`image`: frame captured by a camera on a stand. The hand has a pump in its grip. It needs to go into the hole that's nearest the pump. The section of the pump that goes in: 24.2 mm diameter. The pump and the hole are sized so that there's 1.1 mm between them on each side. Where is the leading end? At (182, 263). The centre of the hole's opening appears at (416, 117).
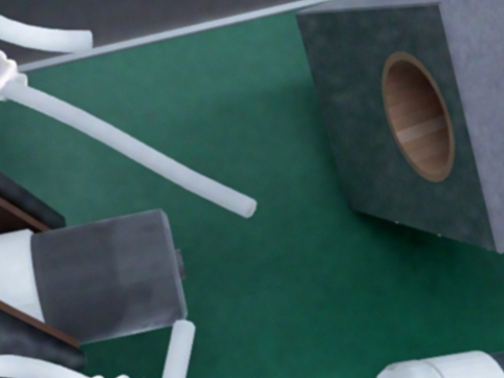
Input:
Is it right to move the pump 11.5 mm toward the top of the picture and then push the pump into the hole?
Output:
Not yet. Swing the pump's tail end 9 degrees toward the bottom of the picture and 13 degrees toward the viewer, pivoting on its leading end. Then make that move, and guide it straight in.
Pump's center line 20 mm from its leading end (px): (87, 283)
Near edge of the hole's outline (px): (442, 106)
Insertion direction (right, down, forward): [0.89, -0.36, 0.28]
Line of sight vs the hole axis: 64 degrees
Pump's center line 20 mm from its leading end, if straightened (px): (93, 298)
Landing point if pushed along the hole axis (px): (433, 166)
